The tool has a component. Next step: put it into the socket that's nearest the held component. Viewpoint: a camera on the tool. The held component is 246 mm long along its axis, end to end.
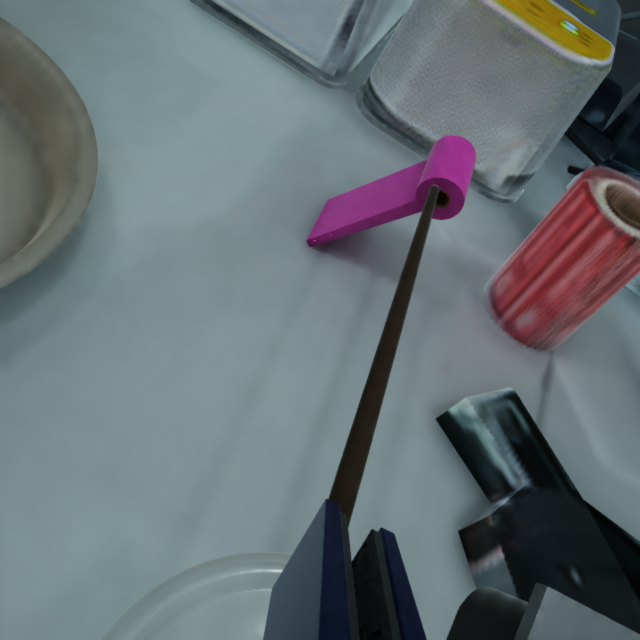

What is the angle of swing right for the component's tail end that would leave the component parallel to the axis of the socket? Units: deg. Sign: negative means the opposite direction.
-1.2
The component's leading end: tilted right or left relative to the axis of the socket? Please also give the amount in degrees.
left, 1.2 degrees
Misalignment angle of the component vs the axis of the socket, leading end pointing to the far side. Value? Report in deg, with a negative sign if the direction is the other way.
0.9
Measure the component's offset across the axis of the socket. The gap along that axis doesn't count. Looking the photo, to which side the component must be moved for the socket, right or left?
Right
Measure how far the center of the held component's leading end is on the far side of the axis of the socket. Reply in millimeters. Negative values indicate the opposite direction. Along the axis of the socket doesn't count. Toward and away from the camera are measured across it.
-6
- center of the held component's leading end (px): [434, 187]
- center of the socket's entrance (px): [439, 199]
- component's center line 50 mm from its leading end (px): [414, 255]
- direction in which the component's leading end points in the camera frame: [0.26, -0.64, 0.72]
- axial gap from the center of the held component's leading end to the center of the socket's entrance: 2 mm
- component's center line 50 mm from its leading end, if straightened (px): [411, 256]
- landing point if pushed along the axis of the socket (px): [435, 184]
